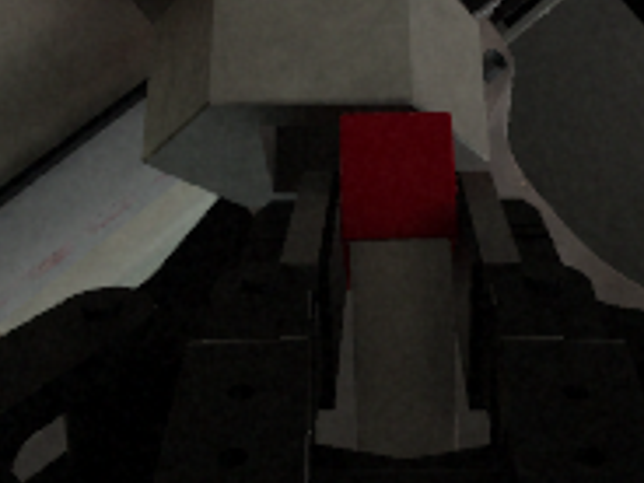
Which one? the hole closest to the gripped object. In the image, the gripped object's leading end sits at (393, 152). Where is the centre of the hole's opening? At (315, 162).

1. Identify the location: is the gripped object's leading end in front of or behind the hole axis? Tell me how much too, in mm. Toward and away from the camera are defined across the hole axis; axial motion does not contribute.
13.3 mm in front

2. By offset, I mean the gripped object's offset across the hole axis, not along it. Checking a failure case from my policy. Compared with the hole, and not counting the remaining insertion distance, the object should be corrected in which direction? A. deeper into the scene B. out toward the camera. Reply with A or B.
A

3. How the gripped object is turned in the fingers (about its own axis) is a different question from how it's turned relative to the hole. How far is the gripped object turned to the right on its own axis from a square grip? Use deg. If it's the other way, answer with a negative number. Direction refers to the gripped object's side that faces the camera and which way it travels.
1

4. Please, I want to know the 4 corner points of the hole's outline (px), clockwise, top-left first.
(257, 126), (367, 125), (363, 192), (273, 193)

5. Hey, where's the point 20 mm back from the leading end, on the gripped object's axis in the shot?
(397, 263)

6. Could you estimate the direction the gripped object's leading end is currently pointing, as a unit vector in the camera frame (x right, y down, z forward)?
[-0.02, -0.90, 0.43]

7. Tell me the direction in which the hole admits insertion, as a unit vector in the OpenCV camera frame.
[-0.02, -0.90, 0.43]

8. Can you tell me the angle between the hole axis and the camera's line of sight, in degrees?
70

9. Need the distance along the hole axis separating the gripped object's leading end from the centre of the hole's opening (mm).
2.9

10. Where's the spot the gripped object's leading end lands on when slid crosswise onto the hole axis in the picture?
(315, 177)

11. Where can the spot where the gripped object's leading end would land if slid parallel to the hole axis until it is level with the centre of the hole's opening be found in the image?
(392, 136)
